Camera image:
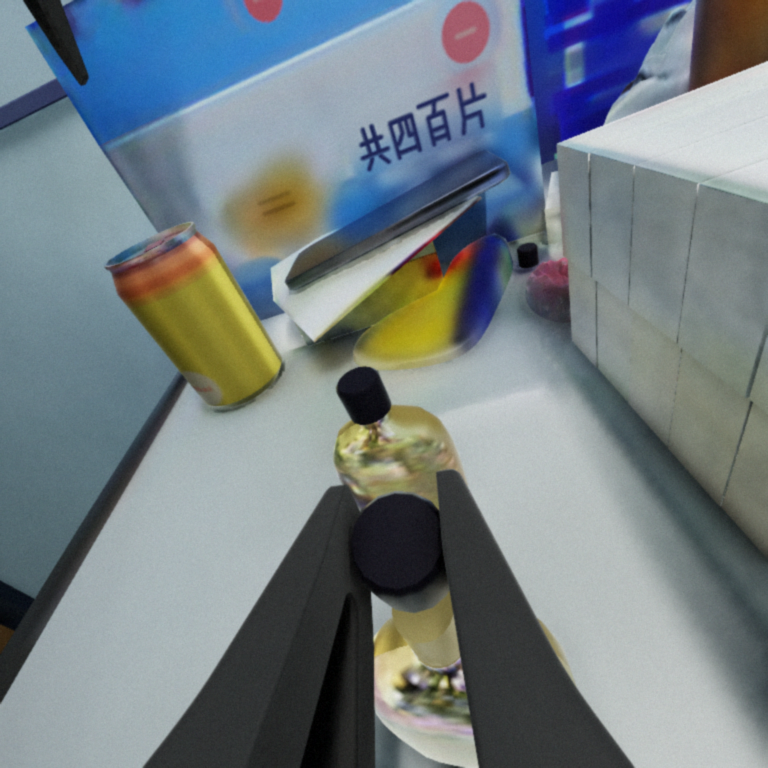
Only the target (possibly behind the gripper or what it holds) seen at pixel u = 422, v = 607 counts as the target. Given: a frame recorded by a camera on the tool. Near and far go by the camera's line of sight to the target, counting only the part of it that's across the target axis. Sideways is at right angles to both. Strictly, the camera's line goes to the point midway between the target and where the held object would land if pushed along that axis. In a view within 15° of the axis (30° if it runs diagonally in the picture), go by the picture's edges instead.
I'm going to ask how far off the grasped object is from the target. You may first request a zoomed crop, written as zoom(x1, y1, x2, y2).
zoom(330, 450, 590, 710)
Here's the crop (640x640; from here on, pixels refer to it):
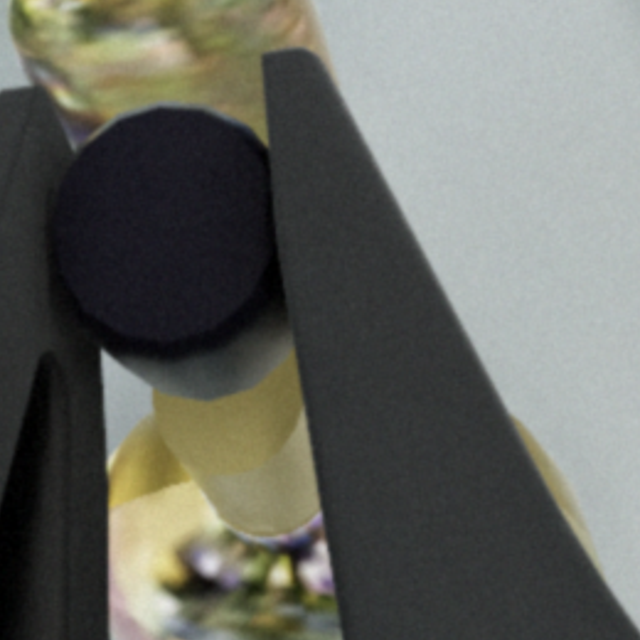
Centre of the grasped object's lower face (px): [201, 277]
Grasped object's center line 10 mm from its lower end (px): [175, 236]
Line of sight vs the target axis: 27.3°
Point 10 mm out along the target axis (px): [185, 322]
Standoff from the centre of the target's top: 10.1 mm
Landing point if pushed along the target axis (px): [240, 344]
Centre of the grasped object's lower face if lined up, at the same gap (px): [185, 321]
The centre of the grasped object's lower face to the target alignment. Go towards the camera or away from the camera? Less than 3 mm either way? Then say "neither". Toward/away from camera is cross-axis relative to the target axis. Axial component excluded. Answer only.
neither
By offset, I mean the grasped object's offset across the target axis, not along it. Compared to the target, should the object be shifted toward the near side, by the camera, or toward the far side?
Toward the near side, 1.9 mm.
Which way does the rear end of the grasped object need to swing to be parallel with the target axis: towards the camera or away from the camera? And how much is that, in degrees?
Away, 16.0°
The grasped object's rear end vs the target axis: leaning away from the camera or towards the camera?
Towards
